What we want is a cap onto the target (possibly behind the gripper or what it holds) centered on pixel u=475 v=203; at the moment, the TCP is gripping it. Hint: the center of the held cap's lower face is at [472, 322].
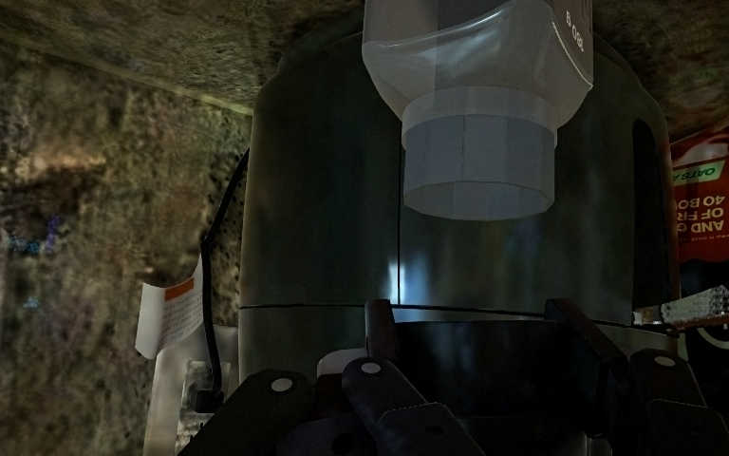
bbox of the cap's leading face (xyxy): [388, 317, 560, 325]
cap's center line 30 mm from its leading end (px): [478, 436]
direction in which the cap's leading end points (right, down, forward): [-0.02, -0.98, 0.21]
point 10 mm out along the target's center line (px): [474, 238]
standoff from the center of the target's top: 32 mm
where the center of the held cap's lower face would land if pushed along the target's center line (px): [476, 210]
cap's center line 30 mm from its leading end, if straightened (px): [469, 436]

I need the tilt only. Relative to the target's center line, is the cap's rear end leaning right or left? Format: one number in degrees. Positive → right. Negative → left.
5

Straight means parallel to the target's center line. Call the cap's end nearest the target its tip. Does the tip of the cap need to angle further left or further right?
Further right

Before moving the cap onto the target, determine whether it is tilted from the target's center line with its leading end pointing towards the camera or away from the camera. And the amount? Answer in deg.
towards, 1 deg

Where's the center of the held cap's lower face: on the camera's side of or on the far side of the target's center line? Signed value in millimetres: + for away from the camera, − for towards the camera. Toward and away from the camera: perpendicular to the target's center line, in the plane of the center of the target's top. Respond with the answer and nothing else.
8

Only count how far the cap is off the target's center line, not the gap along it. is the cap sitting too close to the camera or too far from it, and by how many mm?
too far from the camera, 8 mm
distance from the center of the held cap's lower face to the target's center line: 8 mm
